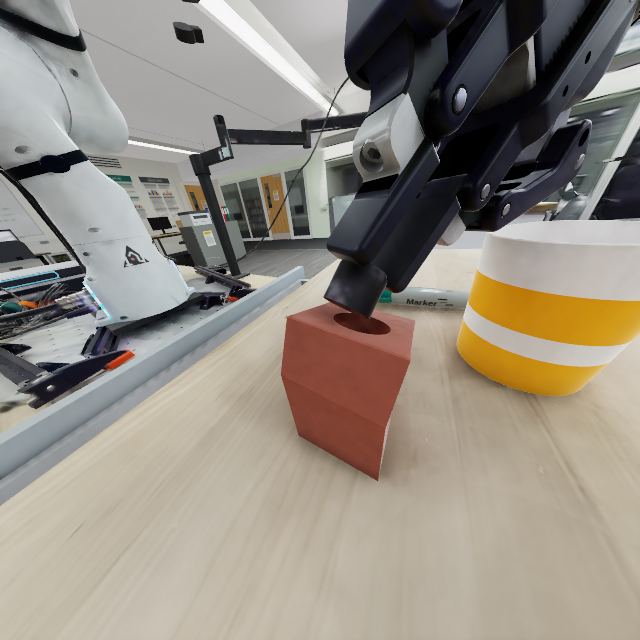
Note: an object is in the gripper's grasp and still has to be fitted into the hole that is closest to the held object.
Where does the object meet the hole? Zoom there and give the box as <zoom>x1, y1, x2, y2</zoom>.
<zoom>260, 220, 430, 390</zoom>
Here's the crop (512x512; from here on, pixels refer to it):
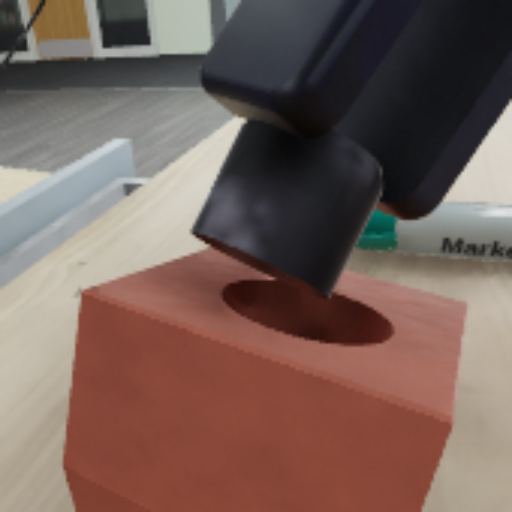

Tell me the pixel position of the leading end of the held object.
(258, 265)

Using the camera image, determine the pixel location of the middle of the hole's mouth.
(305, 308)

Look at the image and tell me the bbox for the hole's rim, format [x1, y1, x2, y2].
[221, 279, 394, 345]

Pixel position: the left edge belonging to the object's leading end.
(189, 232)

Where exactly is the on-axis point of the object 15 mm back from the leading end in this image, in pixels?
(309, 162)

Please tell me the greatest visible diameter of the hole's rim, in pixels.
178 px

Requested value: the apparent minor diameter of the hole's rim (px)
53 px

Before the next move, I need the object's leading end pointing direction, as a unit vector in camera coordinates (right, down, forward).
[-0.44, 0.90, 0.04]

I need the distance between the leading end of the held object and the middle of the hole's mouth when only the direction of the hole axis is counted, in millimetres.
5.0 mm

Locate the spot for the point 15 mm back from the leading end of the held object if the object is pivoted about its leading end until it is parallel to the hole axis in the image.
(283, 149)

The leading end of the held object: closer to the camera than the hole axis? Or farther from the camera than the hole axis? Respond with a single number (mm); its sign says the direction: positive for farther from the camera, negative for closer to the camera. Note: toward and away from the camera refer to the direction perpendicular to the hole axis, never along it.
-2.2

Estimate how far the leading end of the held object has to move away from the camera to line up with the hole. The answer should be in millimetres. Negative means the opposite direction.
2.2

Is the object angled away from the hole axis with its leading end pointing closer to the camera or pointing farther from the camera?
closer

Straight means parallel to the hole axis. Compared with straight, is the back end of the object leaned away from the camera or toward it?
Away from the camera

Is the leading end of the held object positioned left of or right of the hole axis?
left

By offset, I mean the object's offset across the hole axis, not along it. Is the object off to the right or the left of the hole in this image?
The left

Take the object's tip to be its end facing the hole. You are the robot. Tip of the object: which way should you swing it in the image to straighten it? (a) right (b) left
a

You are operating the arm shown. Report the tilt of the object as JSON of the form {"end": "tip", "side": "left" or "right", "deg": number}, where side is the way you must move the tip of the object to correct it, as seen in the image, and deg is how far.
{"end": "tip", "side": "right", "deg": 13}
